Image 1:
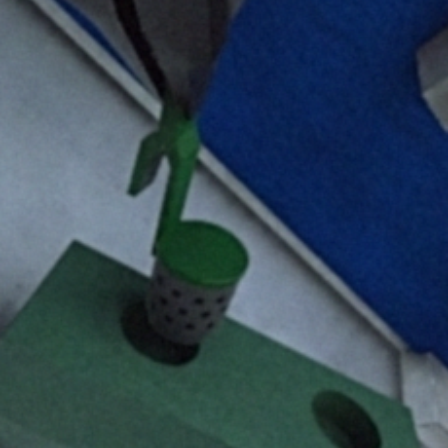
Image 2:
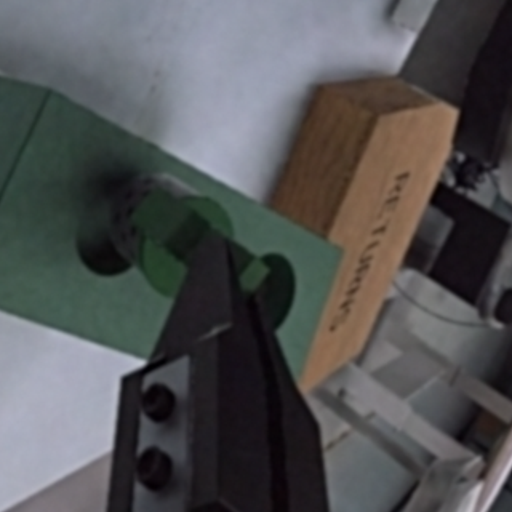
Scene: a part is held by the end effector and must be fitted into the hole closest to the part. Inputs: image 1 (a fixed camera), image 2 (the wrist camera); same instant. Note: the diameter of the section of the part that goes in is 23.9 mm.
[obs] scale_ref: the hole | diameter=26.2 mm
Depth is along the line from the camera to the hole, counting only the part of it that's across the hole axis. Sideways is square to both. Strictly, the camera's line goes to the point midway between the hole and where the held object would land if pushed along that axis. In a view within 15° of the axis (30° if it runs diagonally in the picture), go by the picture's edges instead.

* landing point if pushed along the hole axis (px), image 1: (177, 325)
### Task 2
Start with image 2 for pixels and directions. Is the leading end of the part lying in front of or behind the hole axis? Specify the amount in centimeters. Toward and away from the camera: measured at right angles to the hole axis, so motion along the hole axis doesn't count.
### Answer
behind, 0.43 cm
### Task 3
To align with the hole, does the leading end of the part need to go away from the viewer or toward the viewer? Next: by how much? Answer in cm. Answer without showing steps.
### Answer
toward, 0.43 cm
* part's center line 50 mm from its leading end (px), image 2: (237, 285)
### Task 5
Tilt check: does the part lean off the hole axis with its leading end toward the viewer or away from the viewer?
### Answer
away
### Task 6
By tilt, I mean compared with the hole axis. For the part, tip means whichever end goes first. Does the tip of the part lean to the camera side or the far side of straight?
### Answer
It leans to the far side, by 10.6°.
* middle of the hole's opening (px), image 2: (116, 227)
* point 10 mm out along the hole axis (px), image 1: (174, 308)
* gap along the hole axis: 0.27 cm
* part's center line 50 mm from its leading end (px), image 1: (229, 171)
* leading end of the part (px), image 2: (143, 211)
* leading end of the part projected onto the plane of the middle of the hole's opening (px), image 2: (137, 209)
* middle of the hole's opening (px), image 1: (160, 331)
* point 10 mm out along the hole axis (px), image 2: (139, 237)
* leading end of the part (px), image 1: (180, 319)
